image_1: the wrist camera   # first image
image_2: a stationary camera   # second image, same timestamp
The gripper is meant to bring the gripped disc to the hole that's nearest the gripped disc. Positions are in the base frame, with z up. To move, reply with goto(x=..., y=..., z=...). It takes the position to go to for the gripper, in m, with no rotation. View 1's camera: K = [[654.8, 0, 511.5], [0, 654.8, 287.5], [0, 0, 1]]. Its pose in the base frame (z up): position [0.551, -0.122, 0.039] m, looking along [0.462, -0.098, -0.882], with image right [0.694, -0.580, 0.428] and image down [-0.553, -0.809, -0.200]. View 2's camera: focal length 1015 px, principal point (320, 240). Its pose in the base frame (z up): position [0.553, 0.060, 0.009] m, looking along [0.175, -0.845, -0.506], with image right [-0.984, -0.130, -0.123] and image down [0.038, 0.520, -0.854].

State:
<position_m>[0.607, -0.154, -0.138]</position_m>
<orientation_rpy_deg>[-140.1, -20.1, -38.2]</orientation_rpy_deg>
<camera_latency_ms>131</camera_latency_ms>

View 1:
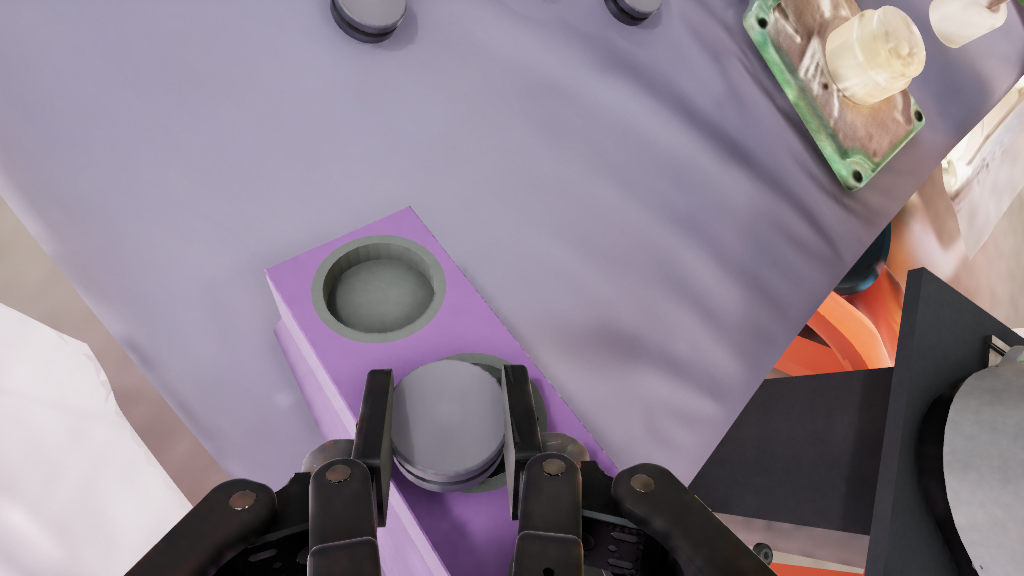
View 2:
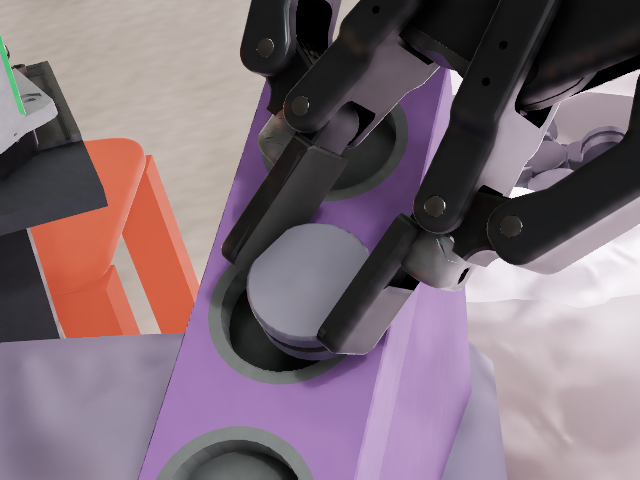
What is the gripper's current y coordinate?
-0.154 m
